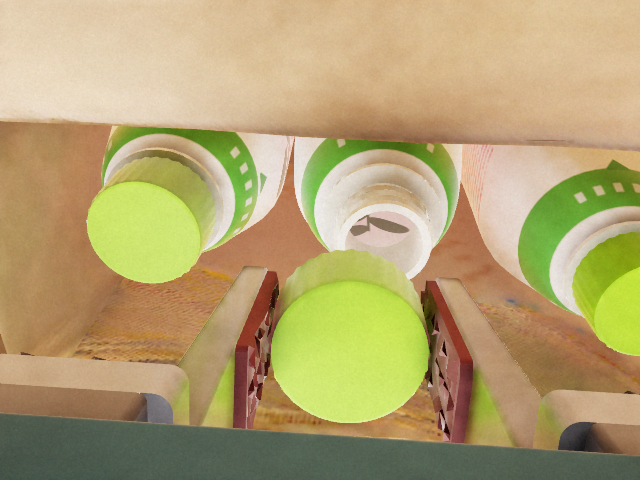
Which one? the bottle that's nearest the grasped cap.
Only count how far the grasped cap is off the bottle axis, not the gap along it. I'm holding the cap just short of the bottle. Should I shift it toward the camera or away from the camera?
I should shift it away from the camera.
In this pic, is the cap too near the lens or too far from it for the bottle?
Too near
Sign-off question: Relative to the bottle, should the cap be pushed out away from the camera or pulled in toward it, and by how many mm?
Out away from the camera, 0.7 mm
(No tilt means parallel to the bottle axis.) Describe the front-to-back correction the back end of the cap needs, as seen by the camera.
Leaning away from the camera
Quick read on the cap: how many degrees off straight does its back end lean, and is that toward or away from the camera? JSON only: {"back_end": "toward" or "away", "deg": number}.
{"back_end": "toward", "deg": 10}
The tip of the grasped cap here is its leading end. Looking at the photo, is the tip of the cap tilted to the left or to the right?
To the left.
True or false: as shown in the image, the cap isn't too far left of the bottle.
False
